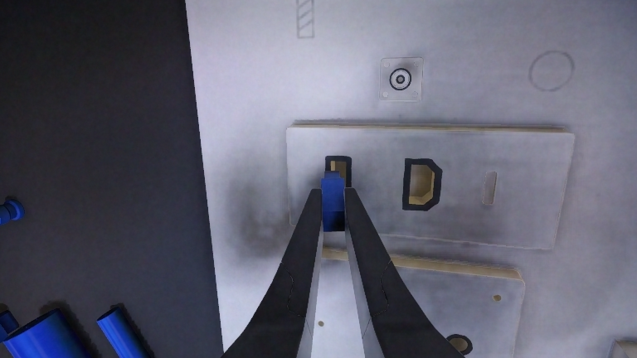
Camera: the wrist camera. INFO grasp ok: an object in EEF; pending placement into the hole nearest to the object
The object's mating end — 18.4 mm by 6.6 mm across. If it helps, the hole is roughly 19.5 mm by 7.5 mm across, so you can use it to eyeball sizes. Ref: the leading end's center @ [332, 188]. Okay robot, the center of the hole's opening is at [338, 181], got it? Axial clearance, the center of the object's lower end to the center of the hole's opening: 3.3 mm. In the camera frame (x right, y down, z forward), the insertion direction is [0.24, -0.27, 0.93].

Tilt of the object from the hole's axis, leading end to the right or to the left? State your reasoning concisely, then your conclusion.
Leading end at [332, 188]
20 mm back along its center line: [333, 213]
If it were straight, that would be at [322, 203]
The difference has a component of 10.8 px to the right
At about 2.43 px/mm, that's 10.8 / 2.43 = 4.4 mm
Its rear end leans asin(4.4 / 20) = 13° that way, so its leading end points to the left
Answer: Left
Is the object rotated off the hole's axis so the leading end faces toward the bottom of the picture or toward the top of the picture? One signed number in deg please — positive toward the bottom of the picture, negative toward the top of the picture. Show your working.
Leading end at [332, 188]
20 mm back along its center line: [333, 213]
If it were straight, that would be at [322, 203]
The difference has a component of 10.0 px toward the bottom of the picture
At about 2.32 px/mm, that's 10.0 / 2.32 = 4.3 mm
Its rear end leans asin(4.3 / 20) = 12° that way, so its leading end points toward the top of the picture
Answer: -12
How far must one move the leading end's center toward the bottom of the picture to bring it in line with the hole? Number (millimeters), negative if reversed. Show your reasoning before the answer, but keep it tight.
Leading end at [332, 188], hole at [338, 181]
Gap along the axis ≈ 3.3 mm
Pushed straight in, it lands at [333, 186]
Its miss has a component of 5.0 px toward the bottom of the picture
Scale that way ≈ 2.05 px/mm
Offset = 5.0 / 2.05 = 2.4 mm
Answer: -2.4
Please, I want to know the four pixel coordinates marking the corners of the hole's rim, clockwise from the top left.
[330, 160], [346, 161], [345, 201], [330, 200]
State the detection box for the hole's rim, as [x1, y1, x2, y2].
[330, 160, 346, 201]
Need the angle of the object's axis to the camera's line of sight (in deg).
30°
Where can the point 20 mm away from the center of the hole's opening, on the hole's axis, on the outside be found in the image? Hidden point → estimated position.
[329, 195]
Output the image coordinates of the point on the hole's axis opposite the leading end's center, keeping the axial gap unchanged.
[336, 183]
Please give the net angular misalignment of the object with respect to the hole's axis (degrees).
18°
